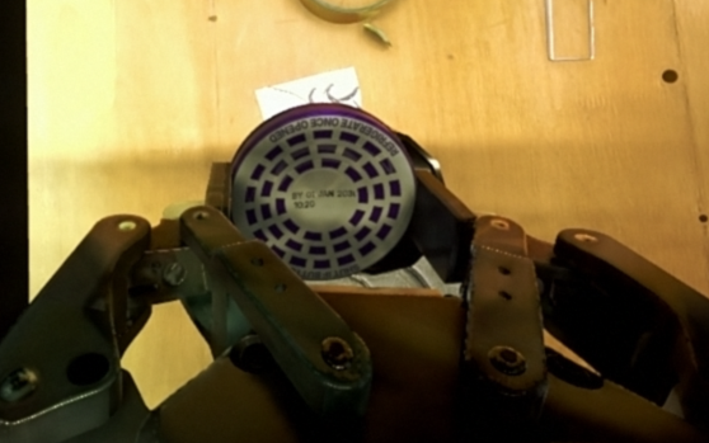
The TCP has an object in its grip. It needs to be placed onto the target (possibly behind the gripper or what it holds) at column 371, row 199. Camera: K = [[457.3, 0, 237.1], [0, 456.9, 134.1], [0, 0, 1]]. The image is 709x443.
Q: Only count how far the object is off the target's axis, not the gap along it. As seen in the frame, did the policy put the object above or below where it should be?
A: Above

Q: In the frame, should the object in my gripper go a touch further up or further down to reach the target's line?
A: down

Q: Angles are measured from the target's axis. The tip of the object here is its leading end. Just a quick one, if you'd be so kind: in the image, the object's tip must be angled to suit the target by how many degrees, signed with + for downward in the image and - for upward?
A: +24°

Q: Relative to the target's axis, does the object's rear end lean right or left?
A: right

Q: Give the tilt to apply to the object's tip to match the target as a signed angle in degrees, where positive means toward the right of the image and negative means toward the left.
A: +7°
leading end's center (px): [318, 190]
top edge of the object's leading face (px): [323, 101]
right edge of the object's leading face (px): [411, 185]
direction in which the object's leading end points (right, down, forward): [0.00, -0.34, 0.94]

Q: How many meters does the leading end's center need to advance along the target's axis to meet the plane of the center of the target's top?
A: Unclear when looking along the axis: probably 0.006 to 0.026 m. A side view would settle it.
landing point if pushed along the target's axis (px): [316, 188]
